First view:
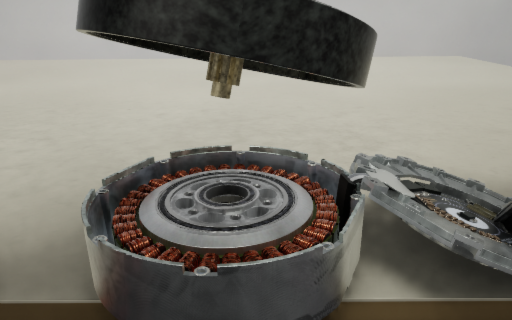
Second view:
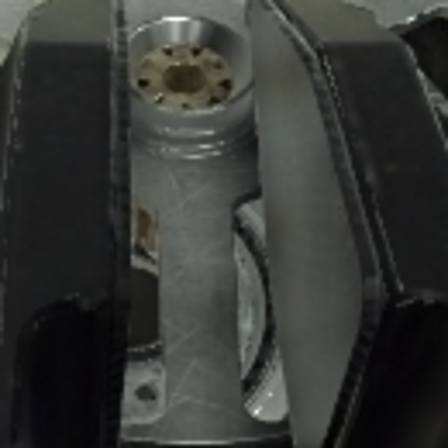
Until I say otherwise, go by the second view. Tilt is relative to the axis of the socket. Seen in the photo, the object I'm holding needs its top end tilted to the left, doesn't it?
No
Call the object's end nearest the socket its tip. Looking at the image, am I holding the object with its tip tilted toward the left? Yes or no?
No
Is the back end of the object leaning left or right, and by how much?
Left, 3.5°
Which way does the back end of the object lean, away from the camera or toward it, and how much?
Away from the camera, 14.0 degrees.
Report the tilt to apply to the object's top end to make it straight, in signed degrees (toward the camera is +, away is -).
+14.0°
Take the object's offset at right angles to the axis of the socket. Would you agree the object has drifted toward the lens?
Yes
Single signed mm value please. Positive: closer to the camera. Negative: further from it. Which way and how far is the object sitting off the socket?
2.0
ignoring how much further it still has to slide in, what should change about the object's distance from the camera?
make it farther
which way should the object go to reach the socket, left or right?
left
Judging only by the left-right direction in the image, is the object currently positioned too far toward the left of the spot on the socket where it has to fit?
No
